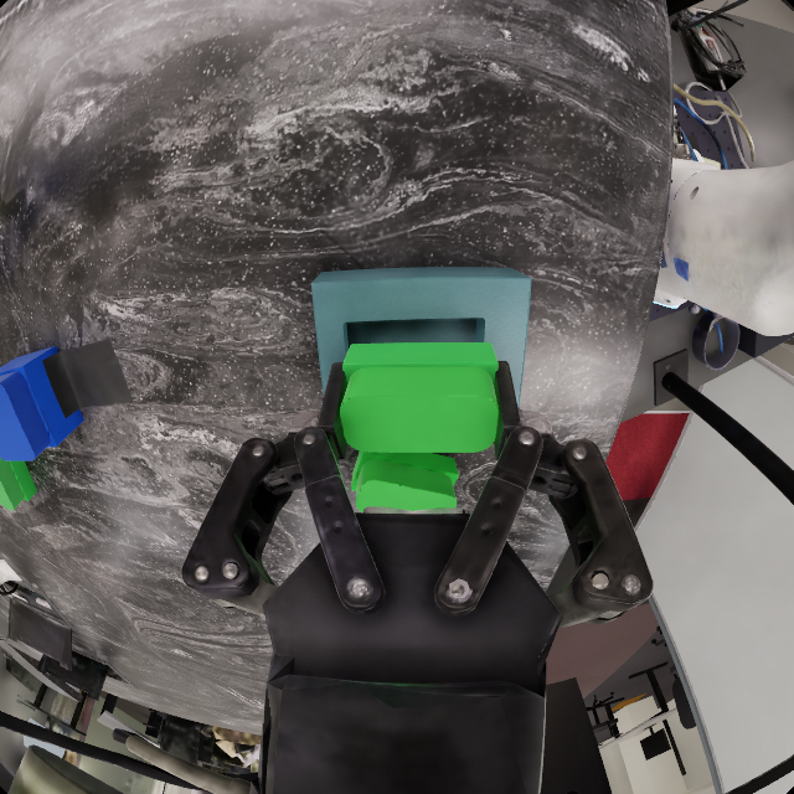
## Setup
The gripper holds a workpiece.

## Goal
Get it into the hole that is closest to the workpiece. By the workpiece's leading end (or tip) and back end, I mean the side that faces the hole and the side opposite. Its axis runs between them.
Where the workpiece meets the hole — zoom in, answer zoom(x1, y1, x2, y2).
zoom(280, 210, 520, 450)
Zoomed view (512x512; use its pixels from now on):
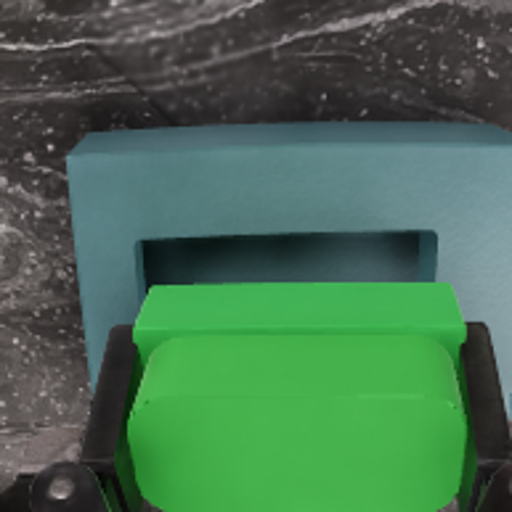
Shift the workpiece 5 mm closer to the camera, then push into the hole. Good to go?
No. Tilt the workpiece's back end 8° right and 6° closer to the camera, pivoting on its leading end. Then make that move, and guide it straight in.
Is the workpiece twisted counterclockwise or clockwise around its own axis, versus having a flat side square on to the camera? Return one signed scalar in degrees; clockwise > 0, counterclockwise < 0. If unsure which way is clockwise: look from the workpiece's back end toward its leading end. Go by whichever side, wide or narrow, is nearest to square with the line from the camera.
-3
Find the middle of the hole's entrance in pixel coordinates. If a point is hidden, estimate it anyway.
(288, 308)
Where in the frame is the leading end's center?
(301, 347)
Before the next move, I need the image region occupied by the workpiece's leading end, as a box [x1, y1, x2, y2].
[148, 281, 453, 406]
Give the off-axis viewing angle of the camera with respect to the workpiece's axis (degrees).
31°
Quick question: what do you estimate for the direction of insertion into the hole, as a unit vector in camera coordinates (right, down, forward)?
[-0.04, -0.45, 0.89]
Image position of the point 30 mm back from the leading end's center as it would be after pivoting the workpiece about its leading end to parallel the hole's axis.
(317, 412)
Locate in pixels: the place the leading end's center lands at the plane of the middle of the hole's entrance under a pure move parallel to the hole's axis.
(297, 327)
